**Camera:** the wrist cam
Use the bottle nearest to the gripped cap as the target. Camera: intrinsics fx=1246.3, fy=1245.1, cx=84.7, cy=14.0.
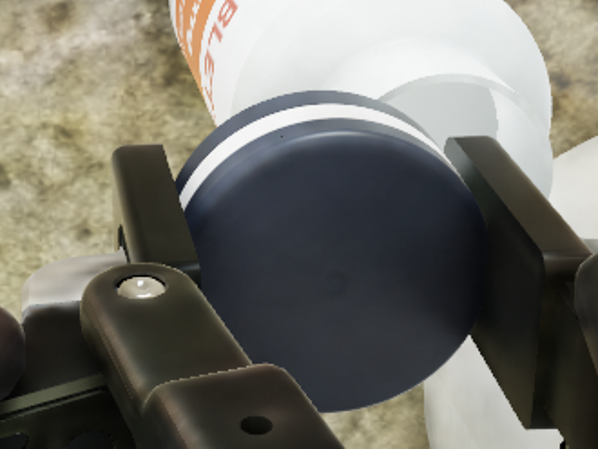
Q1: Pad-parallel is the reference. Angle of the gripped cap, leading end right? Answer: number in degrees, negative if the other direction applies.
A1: +0.2
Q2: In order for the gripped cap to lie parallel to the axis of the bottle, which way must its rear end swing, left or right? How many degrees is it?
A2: Right, 1.7°
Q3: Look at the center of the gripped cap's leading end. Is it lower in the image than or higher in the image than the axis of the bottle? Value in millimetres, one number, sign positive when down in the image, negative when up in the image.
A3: +3.7
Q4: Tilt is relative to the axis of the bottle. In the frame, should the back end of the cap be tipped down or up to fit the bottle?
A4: up
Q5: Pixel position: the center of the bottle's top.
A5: (441, 181)
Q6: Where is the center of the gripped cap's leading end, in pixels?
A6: (311, 226)
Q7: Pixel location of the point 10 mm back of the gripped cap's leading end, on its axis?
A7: (327, 263)
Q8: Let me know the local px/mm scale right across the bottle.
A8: 7.1
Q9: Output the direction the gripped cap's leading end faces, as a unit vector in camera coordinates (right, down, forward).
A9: [-0.03, -0.31, 0.95]
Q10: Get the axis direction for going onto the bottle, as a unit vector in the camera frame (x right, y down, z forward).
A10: [-0.06, -0.27, 0.96]
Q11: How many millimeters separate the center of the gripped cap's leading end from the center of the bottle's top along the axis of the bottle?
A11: 5.5 mm
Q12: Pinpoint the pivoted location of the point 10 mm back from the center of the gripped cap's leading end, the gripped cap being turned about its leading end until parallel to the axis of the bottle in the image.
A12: (329, 260)
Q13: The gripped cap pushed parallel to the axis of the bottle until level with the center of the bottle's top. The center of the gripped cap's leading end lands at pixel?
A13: (301, 209)
